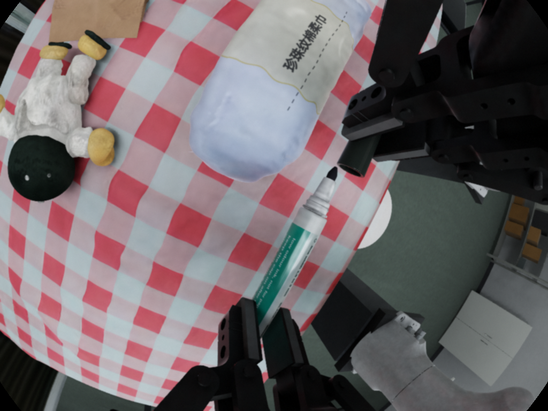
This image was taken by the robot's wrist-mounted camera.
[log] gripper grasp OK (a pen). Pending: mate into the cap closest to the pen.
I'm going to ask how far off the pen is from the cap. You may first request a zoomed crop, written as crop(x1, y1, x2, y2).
crop(280, 120, 380, 220)
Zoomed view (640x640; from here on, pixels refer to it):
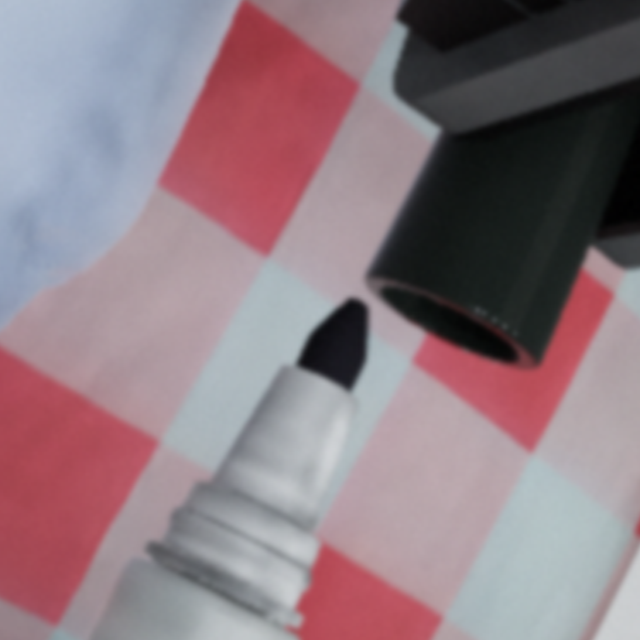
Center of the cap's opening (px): (450, 324)
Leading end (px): (359, 301)
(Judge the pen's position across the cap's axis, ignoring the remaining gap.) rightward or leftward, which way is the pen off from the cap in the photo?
leftward
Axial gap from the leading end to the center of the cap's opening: 2.1 mm
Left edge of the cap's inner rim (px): (381, 289)
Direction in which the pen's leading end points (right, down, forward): [0.45, -0.89, -0.04]
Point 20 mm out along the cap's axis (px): (342, 540)
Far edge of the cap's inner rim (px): (441, 336)
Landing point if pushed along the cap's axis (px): (370, 279)
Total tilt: 3.6°
